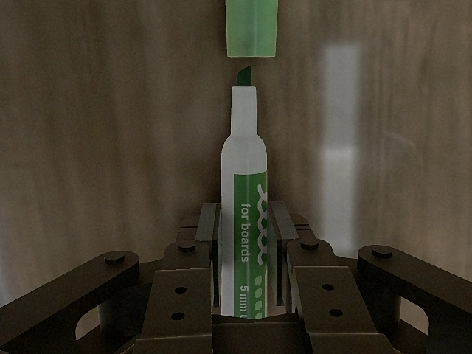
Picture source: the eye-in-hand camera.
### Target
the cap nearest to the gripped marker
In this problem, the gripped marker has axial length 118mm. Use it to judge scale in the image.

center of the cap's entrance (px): (251, 56)
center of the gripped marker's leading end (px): (246, 65)
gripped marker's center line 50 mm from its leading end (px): (246, 209)
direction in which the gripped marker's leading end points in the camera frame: [-0.01, -0.97, -0.25]
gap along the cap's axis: 2.9 mm
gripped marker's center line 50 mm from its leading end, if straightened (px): (245, 208)
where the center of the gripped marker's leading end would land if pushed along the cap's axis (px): (246, 56)

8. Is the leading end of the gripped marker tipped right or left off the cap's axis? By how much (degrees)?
0°
